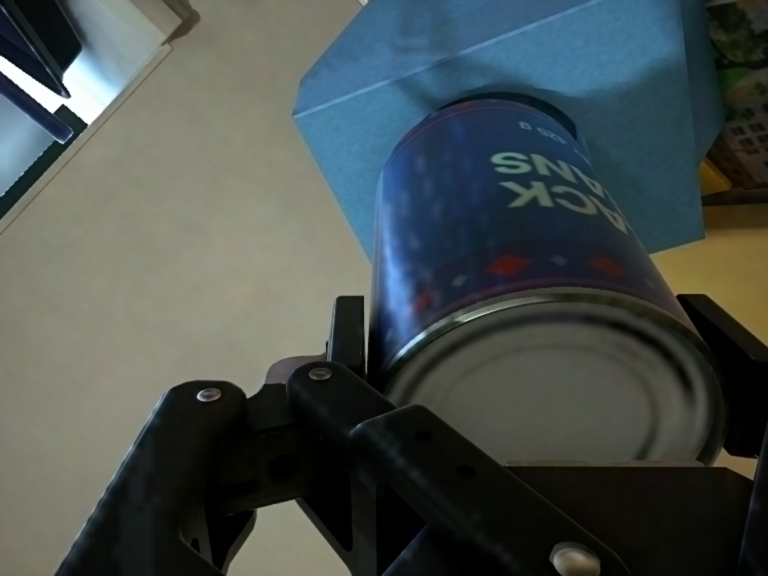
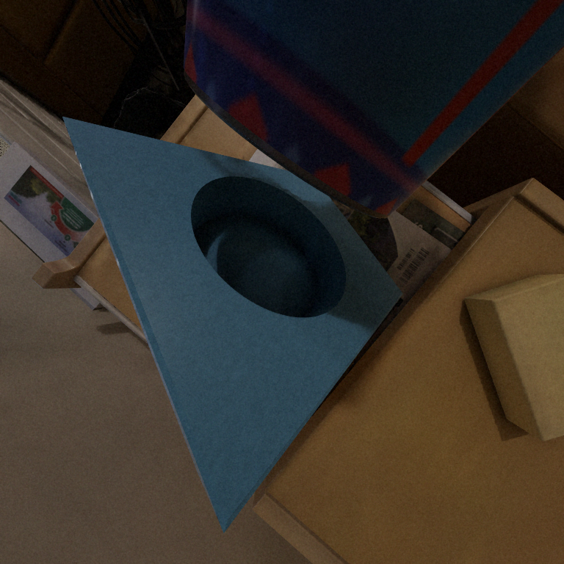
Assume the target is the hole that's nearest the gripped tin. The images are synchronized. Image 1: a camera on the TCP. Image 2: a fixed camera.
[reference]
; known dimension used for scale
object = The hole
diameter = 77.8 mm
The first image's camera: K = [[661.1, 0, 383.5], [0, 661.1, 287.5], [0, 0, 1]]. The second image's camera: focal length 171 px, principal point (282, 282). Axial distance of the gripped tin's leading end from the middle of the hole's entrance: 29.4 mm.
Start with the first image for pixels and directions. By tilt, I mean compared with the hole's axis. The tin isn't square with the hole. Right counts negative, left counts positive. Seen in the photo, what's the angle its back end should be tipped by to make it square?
2°

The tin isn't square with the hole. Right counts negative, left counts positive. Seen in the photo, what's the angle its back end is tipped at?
-2°
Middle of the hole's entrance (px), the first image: (489, 185)
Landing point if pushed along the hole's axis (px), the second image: (266, 215)
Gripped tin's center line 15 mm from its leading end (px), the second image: (331, 95)
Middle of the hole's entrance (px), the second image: (284, 237)
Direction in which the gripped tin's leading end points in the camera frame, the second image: [-0.46, 0.60, 0.66]

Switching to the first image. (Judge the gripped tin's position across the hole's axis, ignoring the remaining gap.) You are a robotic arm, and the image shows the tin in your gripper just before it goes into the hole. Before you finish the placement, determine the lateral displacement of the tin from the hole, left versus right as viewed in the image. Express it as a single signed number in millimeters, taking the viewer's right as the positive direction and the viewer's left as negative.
-4.0 mm

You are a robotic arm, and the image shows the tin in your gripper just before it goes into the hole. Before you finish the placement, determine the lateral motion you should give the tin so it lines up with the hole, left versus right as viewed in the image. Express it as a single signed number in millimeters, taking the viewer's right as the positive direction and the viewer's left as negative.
+4.0 mm
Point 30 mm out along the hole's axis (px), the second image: (329, 178)
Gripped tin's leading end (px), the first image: (481, 203)

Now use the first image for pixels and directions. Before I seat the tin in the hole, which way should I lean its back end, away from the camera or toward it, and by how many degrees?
Away from the camera, by 8 degrees.

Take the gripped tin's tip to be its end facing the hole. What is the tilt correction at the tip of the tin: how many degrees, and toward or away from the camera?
8° toward the camera
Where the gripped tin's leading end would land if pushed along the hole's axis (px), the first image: (473, 159)
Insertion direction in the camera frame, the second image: [-0.50, 0.48, 0.72]
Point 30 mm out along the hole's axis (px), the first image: (498, 231)

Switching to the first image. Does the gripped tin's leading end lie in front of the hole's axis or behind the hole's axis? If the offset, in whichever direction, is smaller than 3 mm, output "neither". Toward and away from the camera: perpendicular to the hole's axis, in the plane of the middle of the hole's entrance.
In front

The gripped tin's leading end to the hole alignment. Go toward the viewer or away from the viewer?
Away
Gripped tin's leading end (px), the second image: (303, 151)

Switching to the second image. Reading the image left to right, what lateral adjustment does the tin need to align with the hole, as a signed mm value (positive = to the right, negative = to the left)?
+12.4 mm

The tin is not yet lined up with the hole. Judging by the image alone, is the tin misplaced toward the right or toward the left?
Toward the left
